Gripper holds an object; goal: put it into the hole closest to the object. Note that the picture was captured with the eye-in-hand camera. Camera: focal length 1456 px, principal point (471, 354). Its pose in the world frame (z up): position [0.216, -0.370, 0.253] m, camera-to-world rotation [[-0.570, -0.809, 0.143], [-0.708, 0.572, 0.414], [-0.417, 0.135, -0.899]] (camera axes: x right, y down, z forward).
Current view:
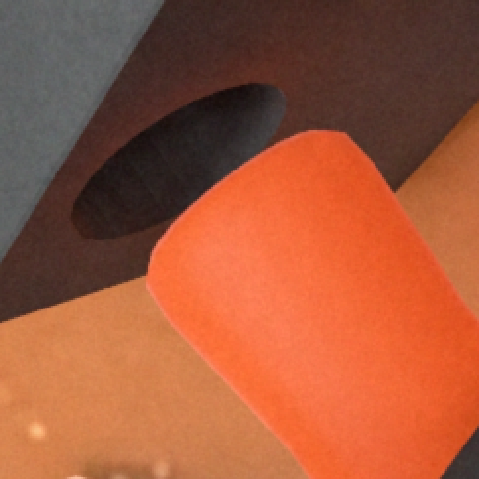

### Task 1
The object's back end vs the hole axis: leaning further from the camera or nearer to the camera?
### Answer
Further

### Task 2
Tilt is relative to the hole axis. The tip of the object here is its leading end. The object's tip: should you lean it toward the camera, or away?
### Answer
away

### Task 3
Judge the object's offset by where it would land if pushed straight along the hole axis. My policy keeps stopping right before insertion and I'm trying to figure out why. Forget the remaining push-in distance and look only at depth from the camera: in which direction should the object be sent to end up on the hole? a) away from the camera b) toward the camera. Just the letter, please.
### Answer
a

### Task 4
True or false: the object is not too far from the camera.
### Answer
True

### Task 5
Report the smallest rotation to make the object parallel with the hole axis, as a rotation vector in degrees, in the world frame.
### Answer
[0, 7, 0]

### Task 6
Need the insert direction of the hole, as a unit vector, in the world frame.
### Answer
[1.00, 0.00, 0.00]

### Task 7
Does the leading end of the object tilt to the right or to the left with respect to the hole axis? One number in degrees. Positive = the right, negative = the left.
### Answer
-4

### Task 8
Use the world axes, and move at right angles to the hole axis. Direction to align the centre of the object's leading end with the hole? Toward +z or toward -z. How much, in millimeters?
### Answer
-z, 6.7 mm

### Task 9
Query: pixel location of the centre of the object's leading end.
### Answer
(237, 198)

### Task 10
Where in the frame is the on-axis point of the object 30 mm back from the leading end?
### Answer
(377, 376)

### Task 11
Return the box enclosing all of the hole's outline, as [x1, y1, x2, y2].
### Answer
[69, 83, 286, 240]

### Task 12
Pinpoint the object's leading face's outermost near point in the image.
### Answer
(223, 174)

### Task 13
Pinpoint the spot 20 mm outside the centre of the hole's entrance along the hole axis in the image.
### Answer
(259, 279)

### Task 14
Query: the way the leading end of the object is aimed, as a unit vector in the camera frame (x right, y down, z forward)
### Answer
[-0.62, -0.78, 0.03]

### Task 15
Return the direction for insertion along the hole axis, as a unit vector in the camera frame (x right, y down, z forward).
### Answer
[-0.57, -0.81, 0.14]

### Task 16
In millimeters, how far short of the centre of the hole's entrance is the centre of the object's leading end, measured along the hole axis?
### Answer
11.8 mm

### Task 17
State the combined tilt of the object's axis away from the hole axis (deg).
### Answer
7 deg
